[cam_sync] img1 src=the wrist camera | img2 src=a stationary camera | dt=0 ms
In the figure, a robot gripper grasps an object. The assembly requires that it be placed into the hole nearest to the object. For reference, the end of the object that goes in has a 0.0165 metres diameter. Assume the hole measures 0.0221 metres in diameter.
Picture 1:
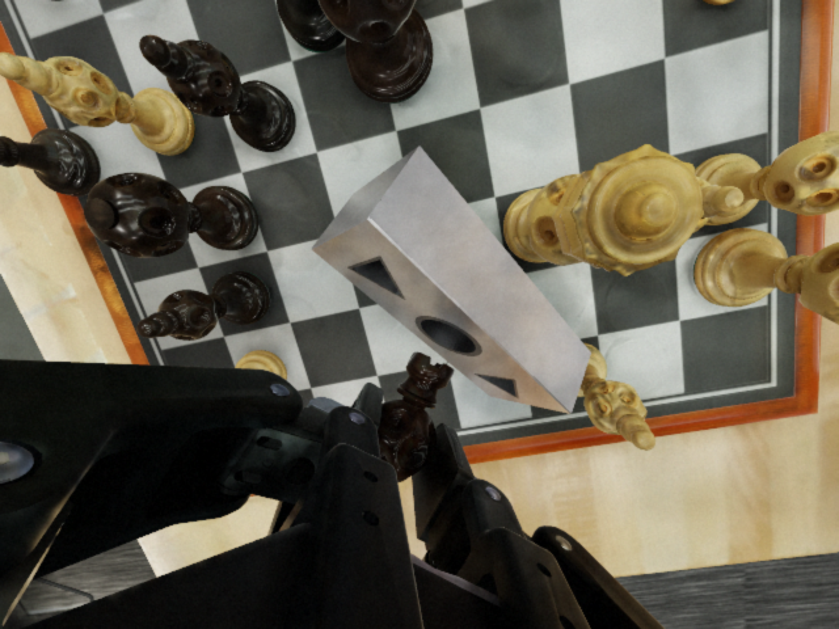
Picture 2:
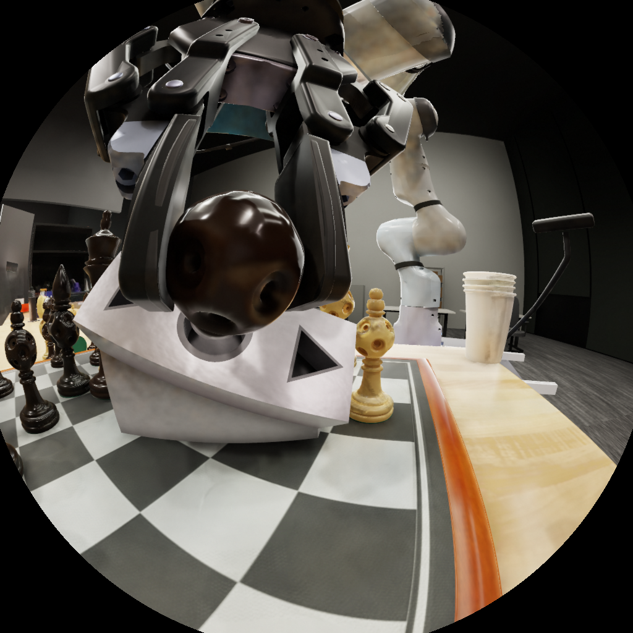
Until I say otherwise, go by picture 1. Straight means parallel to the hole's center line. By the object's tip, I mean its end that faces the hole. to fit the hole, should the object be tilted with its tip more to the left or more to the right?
right
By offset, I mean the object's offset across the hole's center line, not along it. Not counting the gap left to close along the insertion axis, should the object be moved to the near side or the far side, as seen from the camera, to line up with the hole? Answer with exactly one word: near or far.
near
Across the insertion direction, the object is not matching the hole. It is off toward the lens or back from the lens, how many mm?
Back from the lens, 1.6 mm.
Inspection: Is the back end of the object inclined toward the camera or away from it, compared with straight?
The back end is inclined 11° away from the camera.
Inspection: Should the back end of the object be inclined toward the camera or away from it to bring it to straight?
The back end should be inclined 11° toward the camera.
